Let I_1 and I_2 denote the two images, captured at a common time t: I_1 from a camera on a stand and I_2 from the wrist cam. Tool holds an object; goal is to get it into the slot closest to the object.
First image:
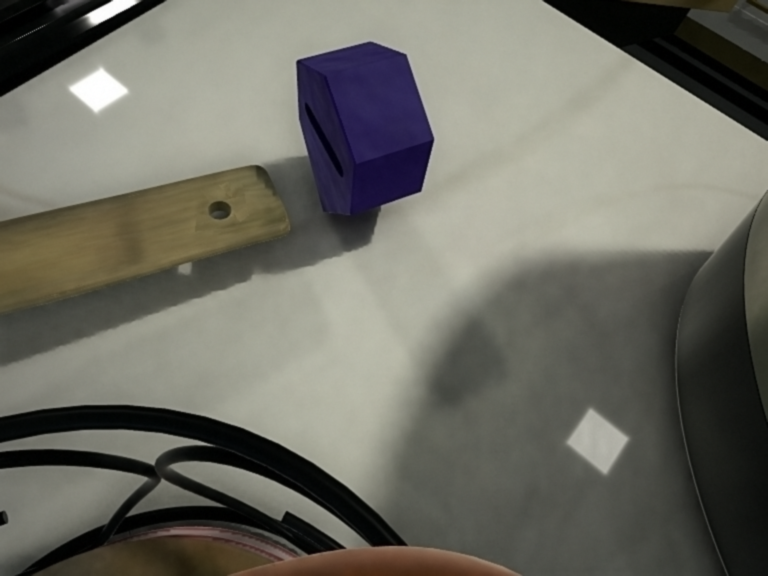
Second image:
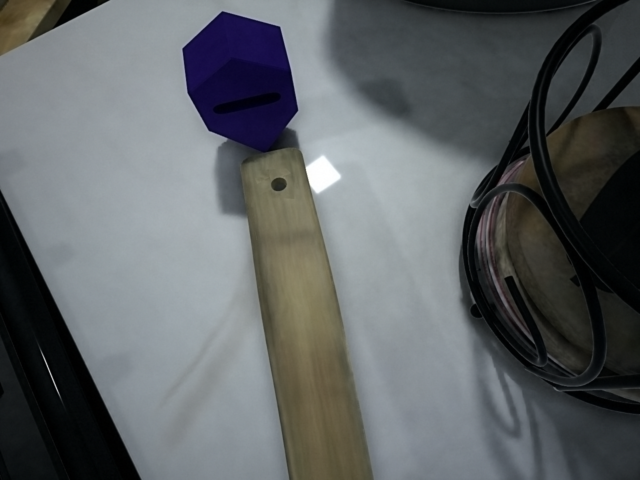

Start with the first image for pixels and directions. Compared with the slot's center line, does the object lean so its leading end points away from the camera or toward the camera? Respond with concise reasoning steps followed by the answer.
Leading end at (277, 197)
50 mm back along its center line: (96, 241)
If it were straight, that would be at (102, 253)
The difference has a component of 2.4 px toward the camera
At about 0.51 px/mm, that's 2.4 / 0.51 = 4.7 mm
Its tail end leans asin(4.7 / 50) = 5° that way, so its leading end points away from the camera
Final answer: away
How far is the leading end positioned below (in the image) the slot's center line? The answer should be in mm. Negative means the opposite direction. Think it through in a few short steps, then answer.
Leading end at (277, 197), slot at (323, 139)
Gap along the axis ≈ 16.4 mm
Pushed straight in, it lands at (328, 180)
Its miss has a component of 41.2 px down in the image
Scale that way ≈ 3.5 px/mm
Offset = 41.2 / 3.5 = 11.8 mm
Final answer: 11.8
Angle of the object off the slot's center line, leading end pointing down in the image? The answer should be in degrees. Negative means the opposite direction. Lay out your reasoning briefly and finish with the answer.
Leading end at (277, 197)
50 mm back along its center line: (96, 241)
If it were straight, that would be at (102, 253)
The difference has a component of 13.5 px up in the image
At about 3.85 px/mm, that's 13.5 / 3.85 = 3.5 mm
Its tail end leans asin(3.5 / 50) = 4° that way, so its leading end points down in the image
Final answer: 4
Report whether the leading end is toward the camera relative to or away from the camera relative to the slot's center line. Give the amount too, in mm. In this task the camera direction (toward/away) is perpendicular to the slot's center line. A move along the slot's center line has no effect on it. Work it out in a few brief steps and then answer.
The first image: leading end at (277, 197), slot at (323, 139)
The second image: leading end at (270, 155), slot at (247, 103)
Let g be the gap along the axis, d the offset away from the first image's camera, and s the offset downward in the first image
s ≈ 11.7 mm
In the first image it looks 18.1 mm out along the axis: 0.96 g + 0.26 d - 0.01 s = 18.1
In the second image it looks 5.5 mm across the axis (right is positive): -0.51 d + 0.86 s = 5.5
Solving: g = 16.6 mm, d = 8.9 mm
Final answer: away, 8.9 mm
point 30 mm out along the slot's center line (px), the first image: (220, 170)
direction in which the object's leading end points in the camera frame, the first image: [0.88, -0.29, 0.38]
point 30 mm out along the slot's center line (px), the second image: (259, 166)
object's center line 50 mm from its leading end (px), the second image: (290, 260)
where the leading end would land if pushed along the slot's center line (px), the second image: (263, 123)
